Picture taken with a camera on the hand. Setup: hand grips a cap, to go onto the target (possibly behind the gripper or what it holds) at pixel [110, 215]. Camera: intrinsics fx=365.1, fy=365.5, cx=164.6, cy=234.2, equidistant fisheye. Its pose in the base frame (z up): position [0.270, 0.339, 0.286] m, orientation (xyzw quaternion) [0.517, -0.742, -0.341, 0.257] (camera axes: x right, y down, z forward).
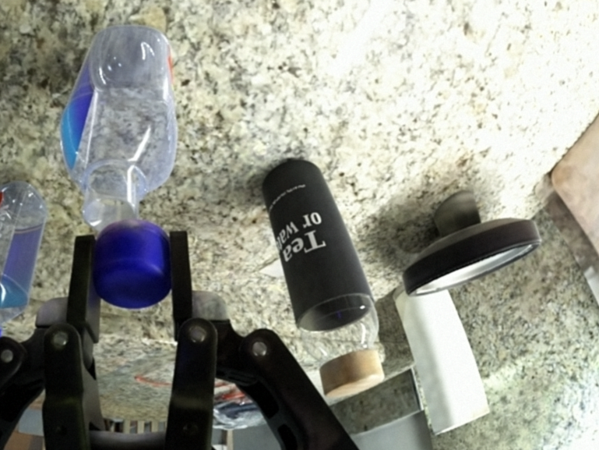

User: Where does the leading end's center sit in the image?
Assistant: (133, 246)
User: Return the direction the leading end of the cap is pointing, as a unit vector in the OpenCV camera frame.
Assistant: [-0.03, -0.70, 0.71]
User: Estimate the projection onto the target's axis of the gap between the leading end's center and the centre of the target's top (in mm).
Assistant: 19 mm
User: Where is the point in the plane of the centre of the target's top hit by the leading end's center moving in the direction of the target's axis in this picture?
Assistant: (134, 212)
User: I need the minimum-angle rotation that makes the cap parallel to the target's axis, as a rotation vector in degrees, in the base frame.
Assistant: [-2, -5, 0]
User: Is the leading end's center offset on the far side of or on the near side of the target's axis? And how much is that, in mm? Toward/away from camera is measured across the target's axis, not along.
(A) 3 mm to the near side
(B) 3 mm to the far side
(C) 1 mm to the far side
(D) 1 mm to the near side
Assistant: A
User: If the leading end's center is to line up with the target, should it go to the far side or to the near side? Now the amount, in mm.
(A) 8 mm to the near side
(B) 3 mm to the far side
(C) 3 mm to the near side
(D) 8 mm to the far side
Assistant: B
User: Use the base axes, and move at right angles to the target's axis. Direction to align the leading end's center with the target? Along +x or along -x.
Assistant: +x
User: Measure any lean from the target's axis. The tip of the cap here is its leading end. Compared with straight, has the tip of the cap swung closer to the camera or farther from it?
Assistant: farther
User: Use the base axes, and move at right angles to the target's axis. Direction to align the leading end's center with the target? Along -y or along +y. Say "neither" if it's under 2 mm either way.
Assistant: +y
